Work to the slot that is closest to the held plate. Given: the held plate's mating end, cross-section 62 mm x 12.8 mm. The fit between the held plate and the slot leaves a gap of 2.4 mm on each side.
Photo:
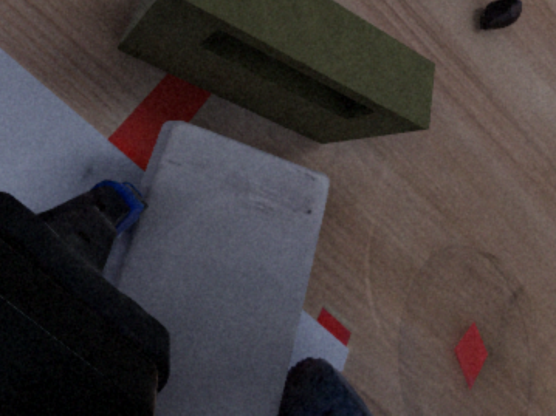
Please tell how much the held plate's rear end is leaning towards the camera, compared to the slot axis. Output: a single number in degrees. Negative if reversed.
-6
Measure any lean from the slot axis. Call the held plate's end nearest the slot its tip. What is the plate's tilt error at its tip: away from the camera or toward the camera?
The tip is off by 6° toward the camera.
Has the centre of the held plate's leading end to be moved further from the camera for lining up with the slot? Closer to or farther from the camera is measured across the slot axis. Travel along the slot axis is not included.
no
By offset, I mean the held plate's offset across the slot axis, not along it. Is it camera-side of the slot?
No.
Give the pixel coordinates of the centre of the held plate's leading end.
[252, 147]
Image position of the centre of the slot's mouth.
[290, 79]
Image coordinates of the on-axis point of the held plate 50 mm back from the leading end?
[204, 309]
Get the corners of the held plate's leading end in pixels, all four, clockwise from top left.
[166, 117], [177, 116], [333, 175], [313, 173]
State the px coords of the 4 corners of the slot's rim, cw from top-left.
[197, 44], [219, 28], [377, 112], [345, 119]
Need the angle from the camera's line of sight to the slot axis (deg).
67°
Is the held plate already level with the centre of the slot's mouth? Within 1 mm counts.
no
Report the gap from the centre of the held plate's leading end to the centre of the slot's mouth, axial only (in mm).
25.1 mm
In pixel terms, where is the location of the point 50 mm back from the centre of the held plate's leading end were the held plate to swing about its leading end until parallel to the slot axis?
[205, 312]
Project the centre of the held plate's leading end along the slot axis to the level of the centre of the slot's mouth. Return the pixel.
[271, 82]
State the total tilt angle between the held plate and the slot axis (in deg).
6°
